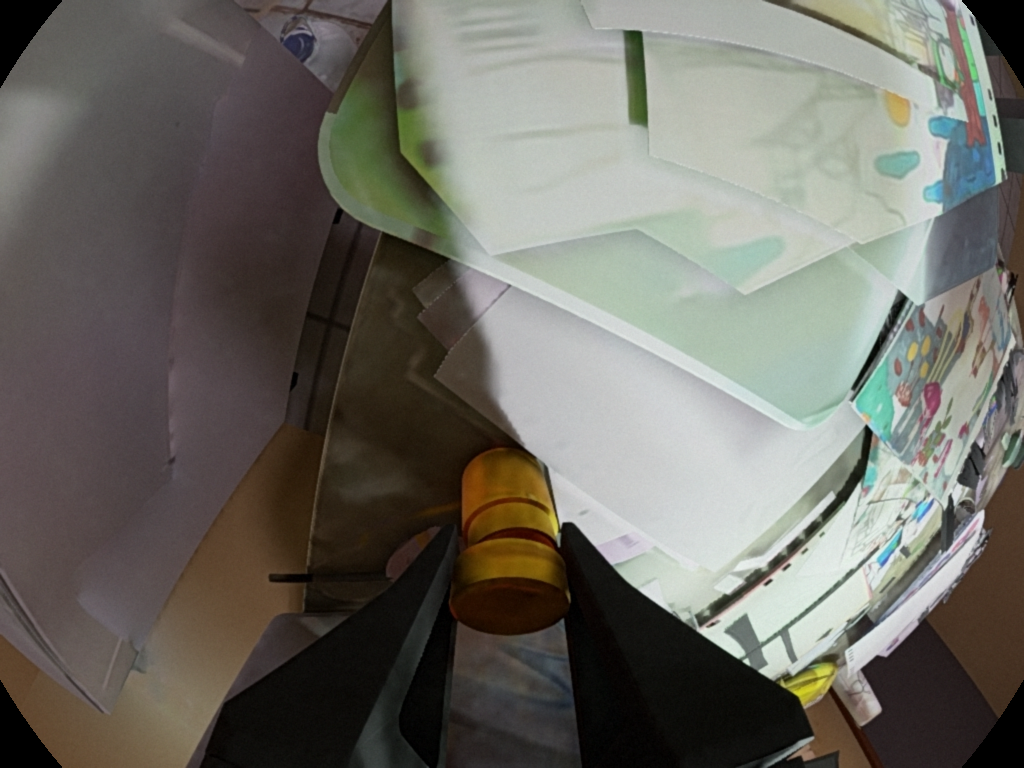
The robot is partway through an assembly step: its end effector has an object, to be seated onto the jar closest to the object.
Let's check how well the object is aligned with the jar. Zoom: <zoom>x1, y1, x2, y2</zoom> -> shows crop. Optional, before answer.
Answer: <zoom>390, 470, 570, 650</zoom>
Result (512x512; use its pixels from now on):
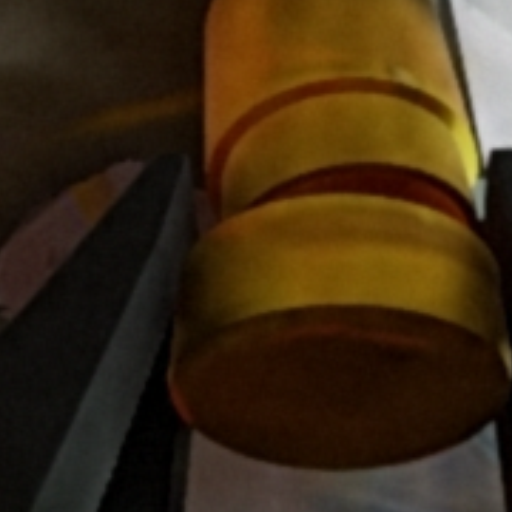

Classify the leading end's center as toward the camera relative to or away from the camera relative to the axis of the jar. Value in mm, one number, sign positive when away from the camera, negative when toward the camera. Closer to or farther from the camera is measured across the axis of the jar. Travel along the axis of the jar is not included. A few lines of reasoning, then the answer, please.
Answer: Leading end at [339, 296], jar at [354, 254]
Gap along the axis ≈ 6.7 mm
Pushed straight on, it lands at [332, 242]
Its miss has a component of 14.6 px toward the camera
Scale that way ≈ 6.97 px/mm
Offset = 14.6 / 6.97 = 2.1 mm
Answer: -2.1

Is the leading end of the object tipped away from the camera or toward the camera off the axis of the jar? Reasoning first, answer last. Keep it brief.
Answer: Leading end at [339, 296]
10 mm back along its center line: [340, 389]
If it were straight, that would be at [351, 384]
The difference has a component of 4.3 px away from the camera
At about 6.66 px/mm, that's 4.3 / 6.66 = 0.6 mm
Its tail end leans asin(0.6 / 10) = 3° that way, so its leading end points toward the camera
Answer: Toward

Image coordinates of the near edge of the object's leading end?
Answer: [323, 194]

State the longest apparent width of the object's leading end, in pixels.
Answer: 321 px

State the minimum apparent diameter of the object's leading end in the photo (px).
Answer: 183 px

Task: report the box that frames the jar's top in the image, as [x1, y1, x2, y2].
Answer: [223, 162, 481, 332]

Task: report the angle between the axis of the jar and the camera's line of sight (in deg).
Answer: 48 degrees

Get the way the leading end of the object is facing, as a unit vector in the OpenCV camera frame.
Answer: [-0.01, -0.46, 0.89]
